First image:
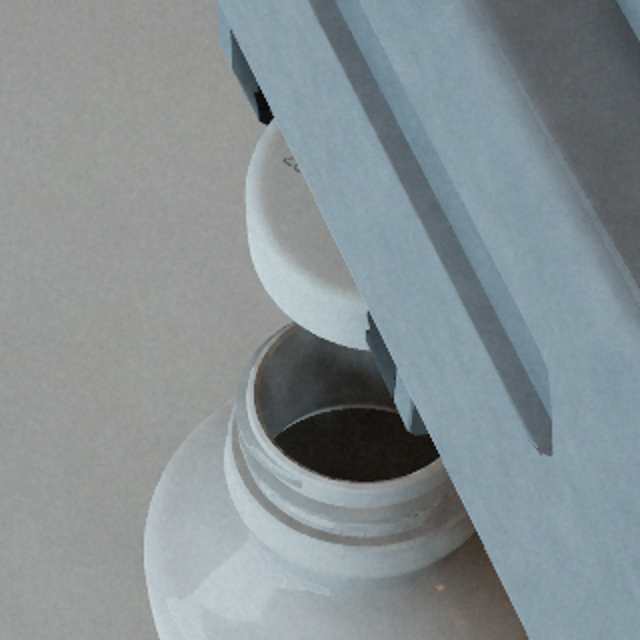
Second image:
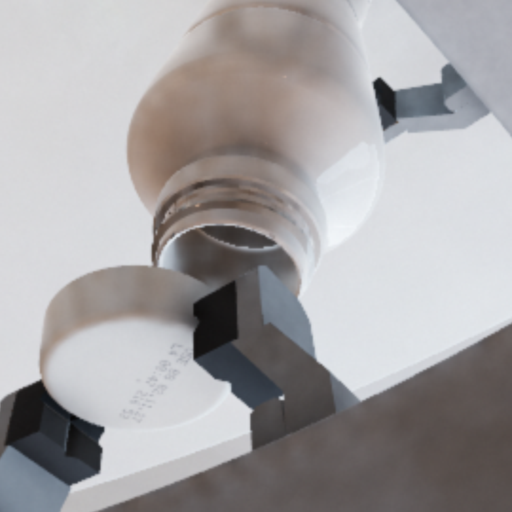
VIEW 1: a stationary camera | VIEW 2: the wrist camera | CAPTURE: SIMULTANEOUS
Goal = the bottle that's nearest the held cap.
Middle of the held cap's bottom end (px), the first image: (386, 226)
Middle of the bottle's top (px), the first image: (363, 392)
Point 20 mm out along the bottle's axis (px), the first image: (366, 305)
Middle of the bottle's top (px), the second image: (229, 277)
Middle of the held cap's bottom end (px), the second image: (138, 331)
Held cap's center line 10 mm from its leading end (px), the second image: (137, 368)
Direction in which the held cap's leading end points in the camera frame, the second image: [-0.03, -0.48, 0.88]
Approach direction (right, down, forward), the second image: [0.19, -0.50, 0.85]
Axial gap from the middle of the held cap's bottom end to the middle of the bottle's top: 18.0 mm
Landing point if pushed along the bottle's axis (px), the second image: (158, 270)
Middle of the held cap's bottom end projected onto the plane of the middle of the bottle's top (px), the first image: (383, 306)
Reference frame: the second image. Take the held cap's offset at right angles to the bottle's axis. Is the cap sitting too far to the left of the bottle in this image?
Yes
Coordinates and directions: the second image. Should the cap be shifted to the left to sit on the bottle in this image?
No
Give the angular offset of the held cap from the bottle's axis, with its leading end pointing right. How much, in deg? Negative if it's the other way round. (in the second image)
-12
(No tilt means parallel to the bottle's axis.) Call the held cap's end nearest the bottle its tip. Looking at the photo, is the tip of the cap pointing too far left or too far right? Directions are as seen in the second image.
It's pointing too far left.
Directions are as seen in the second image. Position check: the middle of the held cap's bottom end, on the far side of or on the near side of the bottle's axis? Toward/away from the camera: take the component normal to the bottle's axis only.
Far side
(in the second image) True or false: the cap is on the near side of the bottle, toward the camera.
False
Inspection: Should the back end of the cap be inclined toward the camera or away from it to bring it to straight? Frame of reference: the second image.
The back end should be inclined 4° away from the camera.
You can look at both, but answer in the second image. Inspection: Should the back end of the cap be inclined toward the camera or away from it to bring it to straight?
The back end should be inclined 4° away from the camera.
